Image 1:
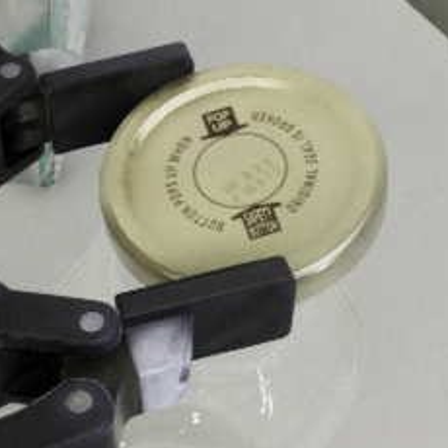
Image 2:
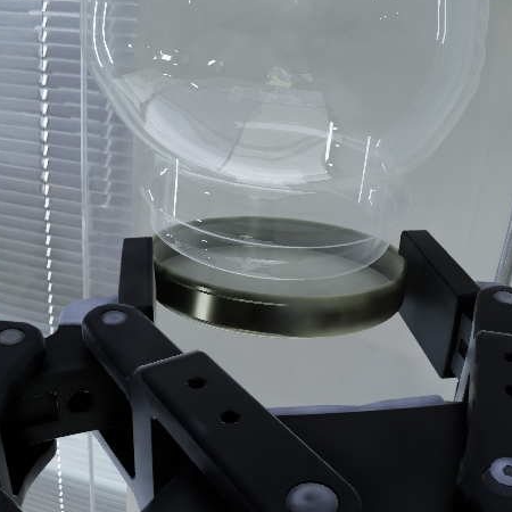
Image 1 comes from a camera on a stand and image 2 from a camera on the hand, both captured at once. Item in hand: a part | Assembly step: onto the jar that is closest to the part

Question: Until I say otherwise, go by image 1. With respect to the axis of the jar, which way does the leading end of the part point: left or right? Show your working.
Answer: Leading end at [242, 195]
10 mm back along its center line: [240, 168]
If it were straight, that would be at [247, 166]
The difference has a component of 7.5 px left
At about 4.38 px/mm, that's 7.5 / 4.38 = 1.7 mm
Its rear end leans asin(1.7 / 10) = 10° that way, so its leading end points right
Answer: right
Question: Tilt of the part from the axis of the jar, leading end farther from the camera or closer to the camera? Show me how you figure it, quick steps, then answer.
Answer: Leading end at [242, 195]
10 mm back along its center line: [240, 168]
If it were straight, that would be at [247, 166]
The difference has a component of 2.6 px closer to the camera
At about 3.3 px/mm, that's 2.6 / 3.3 = 0.8 mm
Its rear end leans asin(0.8 / 10) = 5° that way, so its leading end points farther from the camera
Answer: farther
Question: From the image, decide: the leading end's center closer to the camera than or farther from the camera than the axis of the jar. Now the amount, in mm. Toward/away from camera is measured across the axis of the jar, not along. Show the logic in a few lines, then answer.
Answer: Image 1: leading end at [242, 195], jar at [218, 244]
Image 2: leading end at [277, 249], jar at [269, 219]
Let g be the gap along the axis, d the offset away from image 1's camera, and s the offset to the right in image 1
s ≈ 3.8 mm
In image 1 it looks 12.2 mm out along the axis: 0.62 g + 0.78 d - 0.01 s = 12.2
In image 2 it looks 7.1 mm out along the axis: 0.91 g - 0.26 d - 0.33 s = 7.1
Solving: g = 11.1 mm, d = 6.8 mm
Answer: 6.8 mm farther
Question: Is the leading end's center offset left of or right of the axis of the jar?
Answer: right
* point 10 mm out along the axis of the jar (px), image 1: [222, 217]
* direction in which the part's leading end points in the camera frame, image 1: [0.16, 0.47, 0.87]
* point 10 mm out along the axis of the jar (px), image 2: [265, 256]
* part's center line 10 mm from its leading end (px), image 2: [274, 286]
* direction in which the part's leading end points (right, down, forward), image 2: [0.03, -0.98, -0.21]
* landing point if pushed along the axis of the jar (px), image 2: [283, 208]
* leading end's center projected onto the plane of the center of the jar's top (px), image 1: [237, 225]
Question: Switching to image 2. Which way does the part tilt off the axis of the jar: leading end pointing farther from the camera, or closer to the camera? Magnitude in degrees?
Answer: 11° farther
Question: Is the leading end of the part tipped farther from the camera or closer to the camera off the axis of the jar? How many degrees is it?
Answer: 11° farther
